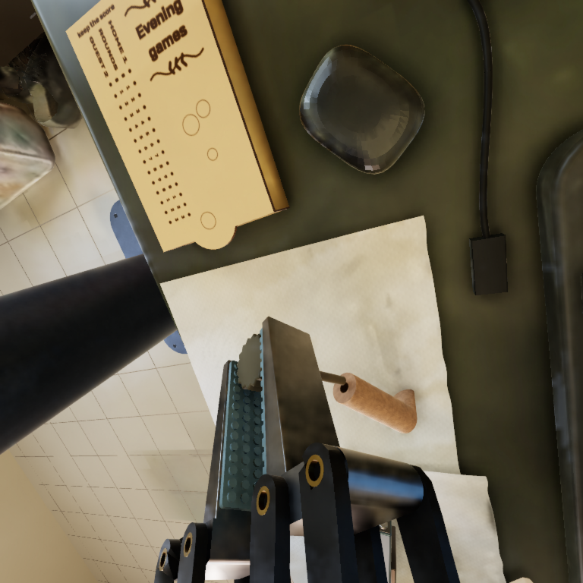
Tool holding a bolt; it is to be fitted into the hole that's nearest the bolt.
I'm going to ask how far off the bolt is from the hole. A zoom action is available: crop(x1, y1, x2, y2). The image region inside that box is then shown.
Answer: crop(290, 320, 390, 420)
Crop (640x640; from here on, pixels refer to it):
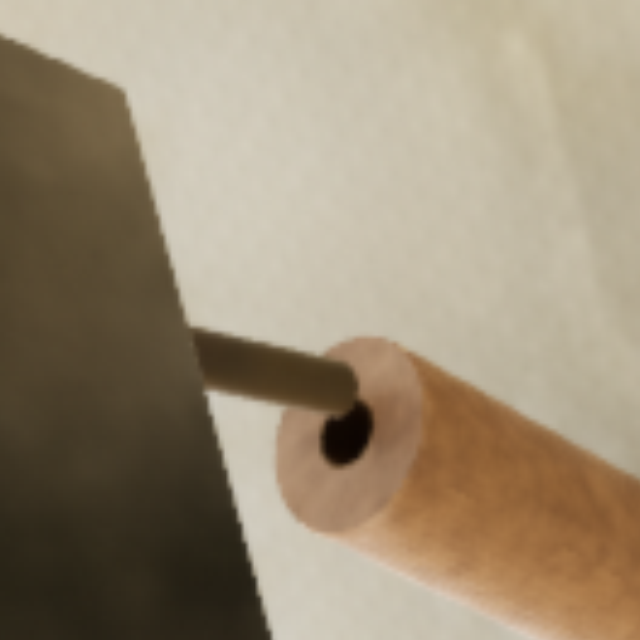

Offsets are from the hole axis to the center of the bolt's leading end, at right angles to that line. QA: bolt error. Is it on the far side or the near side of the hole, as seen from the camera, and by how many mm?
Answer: Near side, 2 mm

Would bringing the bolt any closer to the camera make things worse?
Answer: Yes

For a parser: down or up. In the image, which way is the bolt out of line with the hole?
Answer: up

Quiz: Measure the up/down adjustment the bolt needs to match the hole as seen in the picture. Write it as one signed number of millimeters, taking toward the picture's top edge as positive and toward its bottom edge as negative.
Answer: -3 mm

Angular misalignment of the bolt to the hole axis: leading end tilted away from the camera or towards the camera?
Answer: Away

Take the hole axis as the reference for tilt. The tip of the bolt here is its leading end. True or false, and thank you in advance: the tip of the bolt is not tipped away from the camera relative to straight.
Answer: False

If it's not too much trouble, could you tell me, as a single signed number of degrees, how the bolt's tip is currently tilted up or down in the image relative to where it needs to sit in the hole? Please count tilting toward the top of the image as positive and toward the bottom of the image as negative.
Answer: +10.9°

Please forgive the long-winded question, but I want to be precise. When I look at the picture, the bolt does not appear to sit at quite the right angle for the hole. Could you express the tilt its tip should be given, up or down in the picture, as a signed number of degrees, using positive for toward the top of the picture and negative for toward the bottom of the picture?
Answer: -10.9°

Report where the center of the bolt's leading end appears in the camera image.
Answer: (340, 389)

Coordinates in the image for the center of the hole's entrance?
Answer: (346, 432)

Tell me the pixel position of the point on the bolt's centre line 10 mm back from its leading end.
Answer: (257, 371)

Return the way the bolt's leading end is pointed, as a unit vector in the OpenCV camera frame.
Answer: [0.78, 0.31, 0.54]

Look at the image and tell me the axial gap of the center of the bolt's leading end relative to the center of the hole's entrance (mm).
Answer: 4

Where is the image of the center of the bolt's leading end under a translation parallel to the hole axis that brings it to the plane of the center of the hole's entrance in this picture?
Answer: (373, 407)
